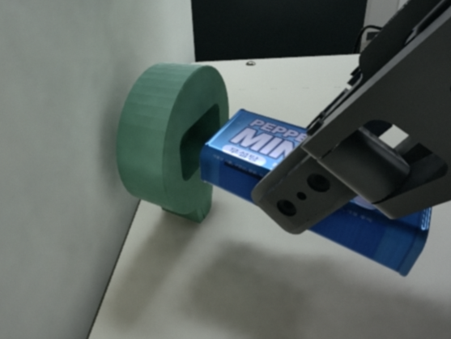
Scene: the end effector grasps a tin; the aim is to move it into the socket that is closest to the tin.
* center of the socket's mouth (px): [202, 140]
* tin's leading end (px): [222, 143]
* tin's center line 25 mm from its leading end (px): [273, 162]
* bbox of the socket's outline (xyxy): [178, 99, 220, 186]
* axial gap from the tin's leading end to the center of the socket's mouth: 0.011 m
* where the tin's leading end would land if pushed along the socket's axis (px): [202, 138]
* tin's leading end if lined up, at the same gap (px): [222, 144]

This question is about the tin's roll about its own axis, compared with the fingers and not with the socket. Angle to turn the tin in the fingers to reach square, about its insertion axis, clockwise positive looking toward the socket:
+9°

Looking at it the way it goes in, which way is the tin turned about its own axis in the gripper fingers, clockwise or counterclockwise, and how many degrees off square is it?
9° counterclockwise

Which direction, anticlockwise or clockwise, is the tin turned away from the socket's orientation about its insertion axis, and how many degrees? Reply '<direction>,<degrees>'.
anticlockwise,7

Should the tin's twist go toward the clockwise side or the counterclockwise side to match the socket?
clockwise

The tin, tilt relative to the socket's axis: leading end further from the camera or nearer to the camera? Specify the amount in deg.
3 degrees further

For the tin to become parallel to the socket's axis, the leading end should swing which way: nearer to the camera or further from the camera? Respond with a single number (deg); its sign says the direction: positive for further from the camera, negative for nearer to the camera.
-3

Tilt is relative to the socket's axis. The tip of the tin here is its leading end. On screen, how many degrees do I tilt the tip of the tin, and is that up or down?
9°, down

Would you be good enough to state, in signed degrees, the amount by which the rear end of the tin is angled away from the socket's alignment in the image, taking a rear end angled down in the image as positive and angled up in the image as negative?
+9°
